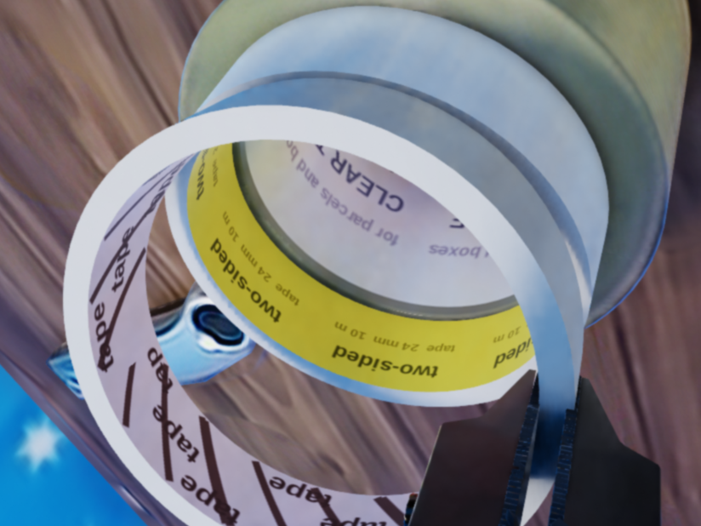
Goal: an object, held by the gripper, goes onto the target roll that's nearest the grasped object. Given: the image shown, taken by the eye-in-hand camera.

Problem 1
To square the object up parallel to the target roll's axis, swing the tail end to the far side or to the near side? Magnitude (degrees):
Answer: 20° to the far side

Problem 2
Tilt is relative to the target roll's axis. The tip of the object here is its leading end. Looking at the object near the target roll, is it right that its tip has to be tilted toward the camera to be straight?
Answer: Yes

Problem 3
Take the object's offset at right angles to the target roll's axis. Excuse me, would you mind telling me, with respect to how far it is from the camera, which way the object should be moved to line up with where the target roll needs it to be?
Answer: Farther from the camera

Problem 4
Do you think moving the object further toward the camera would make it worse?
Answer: Yes

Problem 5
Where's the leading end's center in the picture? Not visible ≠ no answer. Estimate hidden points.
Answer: (332, 319)

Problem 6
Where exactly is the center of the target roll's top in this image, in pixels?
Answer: (361, 264)

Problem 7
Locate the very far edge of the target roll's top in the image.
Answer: (308, 375)

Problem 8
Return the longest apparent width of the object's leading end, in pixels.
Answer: 484

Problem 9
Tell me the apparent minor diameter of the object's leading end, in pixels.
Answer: 410

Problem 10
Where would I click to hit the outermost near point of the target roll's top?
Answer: (442, 98)

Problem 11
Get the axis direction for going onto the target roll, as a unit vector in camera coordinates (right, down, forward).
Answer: [0.36, -0.68, 0.63]

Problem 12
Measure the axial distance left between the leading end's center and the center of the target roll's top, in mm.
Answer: 17.5

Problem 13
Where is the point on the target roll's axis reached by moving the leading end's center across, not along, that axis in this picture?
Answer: (333, 323)

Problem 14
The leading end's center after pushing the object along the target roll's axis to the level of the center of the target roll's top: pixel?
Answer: (361, 260)

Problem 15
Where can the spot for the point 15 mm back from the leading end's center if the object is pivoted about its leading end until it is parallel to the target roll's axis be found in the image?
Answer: (305, 375)

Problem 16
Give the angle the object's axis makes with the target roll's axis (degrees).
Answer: 21
